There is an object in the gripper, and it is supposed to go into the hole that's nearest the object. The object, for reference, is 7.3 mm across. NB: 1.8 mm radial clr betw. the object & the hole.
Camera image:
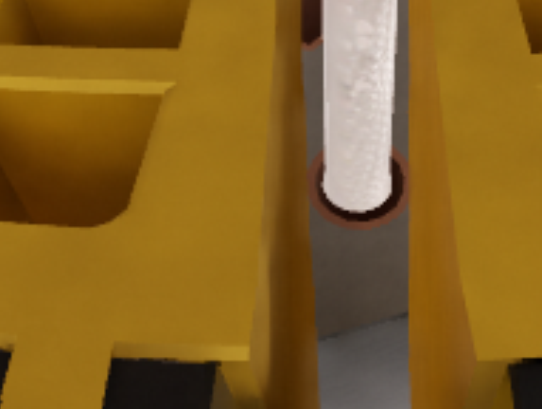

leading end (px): [357, 184]

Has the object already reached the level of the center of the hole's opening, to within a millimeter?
no
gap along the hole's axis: 14.6 mm
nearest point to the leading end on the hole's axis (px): [358, 123]
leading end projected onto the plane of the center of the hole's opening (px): [359, 238]

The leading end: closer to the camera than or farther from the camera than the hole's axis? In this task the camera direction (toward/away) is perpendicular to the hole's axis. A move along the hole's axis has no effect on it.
closer

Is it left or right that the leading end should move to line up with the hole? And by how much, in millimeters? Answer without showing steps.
0.3 mm right

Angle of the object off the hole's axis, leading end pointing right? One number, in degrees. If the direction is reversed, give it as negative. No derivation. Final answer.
-1

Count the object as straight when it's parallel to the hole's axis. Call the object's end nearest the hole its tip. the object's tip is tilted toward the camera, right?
yes

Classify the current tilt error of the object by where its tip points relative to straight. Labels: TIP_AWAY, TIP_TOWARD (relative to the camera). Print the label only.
TIP_TOWARD
